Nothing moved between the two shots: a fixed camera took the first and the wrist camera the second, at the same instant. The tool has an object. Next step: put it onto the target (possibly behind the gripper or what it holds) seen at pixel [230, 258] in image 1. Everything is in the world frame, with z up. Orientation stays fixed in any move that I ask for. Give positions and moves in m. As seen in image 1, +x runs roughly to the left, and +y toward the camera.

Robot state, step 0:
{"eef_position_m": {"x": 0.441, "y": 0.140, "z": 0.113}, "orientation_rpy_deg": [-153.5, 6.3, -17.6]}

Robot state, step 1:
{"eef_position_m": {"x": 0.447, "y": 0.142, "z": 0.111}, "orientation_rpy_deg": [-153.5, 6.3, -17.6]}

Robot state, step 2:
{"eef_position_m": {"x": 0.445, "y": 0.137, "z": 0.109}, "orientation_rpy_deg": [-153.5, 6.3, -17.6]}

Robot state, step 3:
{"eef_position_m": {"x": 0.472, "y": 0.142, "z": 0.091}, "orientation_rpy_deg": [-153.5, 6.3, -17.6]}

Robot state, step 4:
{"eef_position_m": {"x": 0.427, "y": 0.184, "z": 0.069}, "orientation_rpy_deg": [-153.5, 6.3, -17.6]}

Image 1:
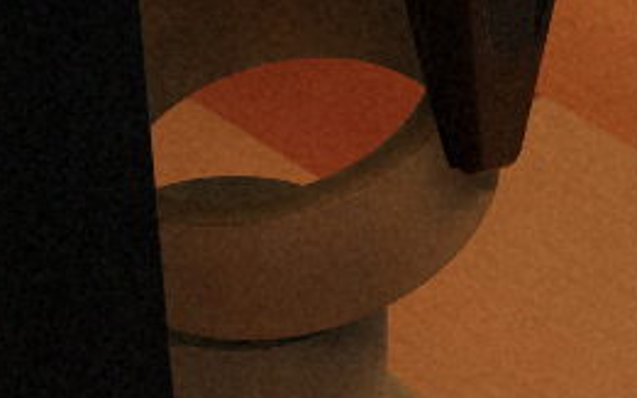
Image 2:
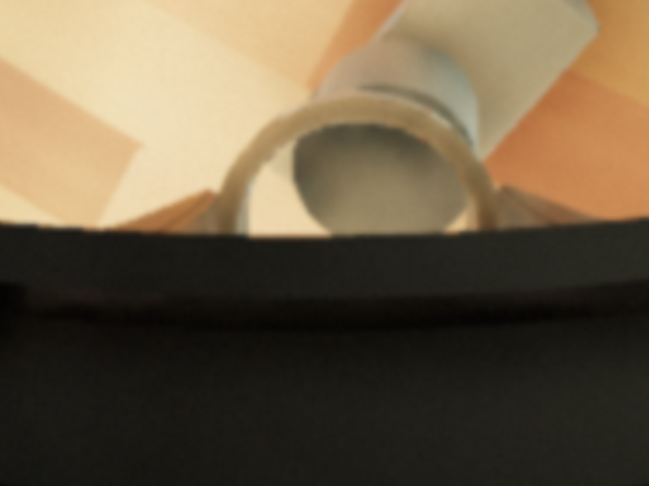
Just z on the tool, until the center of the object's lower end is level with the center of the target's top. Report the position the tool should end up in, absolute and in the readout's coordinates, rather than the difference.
{"x": 0.427, "y": 0.184, "z": 0.064}
